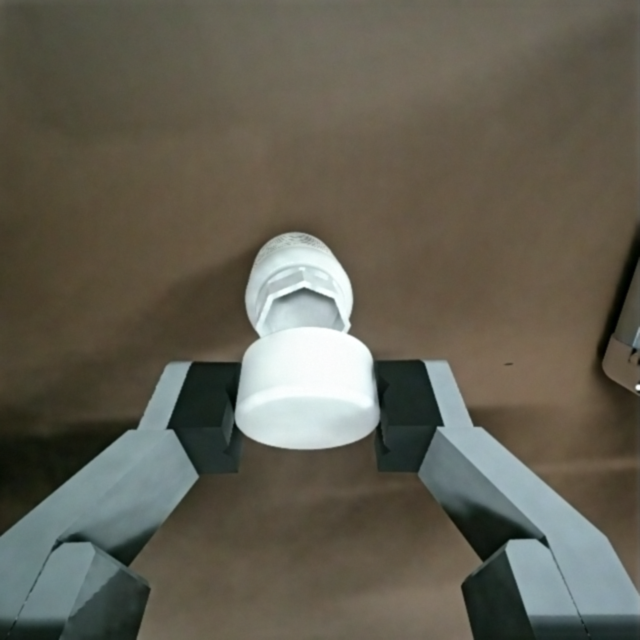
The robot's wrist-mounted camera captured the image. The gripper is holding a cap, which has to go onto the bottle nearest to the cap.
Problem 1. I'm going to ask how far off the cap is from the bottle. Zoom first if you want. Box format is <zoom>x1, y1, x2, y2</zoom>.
<zoom>180, 240, 420, 480</zoom>
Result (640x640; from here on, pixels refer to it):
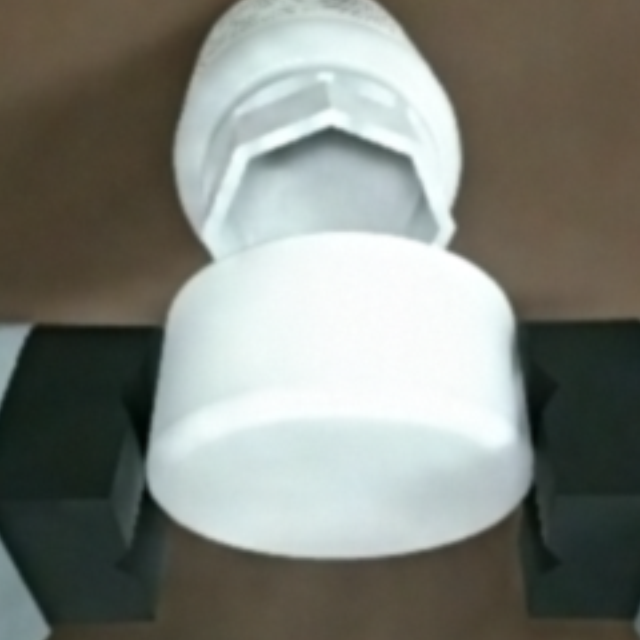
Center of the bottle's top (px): (330, 231)
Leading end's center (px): (341, 336)
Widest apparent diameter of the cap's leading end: 346 px
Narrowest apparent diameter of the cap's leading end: 186 px
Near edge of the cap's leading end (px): (311, 230)
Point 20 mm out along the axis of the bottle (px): (348, 337)
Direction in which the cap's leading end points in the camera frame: [-0.02, -0.77, 0.64]
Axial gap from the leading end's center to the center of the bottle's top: 12 mm
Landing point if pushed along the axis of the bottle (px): (332, 275)

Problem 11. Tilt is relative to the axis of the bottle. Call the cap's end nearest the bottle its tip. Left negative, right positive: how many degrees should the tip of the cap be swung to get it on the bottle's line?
-7°

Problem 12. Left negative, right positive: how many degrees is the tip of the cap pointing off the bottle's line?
7°

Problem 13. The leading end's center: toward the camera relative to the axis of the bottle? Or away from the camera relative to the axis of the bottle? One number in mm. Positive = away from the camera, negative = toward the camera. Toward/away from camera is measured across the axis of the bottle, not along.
+5

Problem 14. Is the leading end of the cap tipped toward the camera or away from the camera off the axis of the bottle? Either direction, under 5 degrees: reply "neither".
Toward

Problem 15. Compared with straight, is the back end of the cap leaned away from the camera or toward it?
Away from the camera
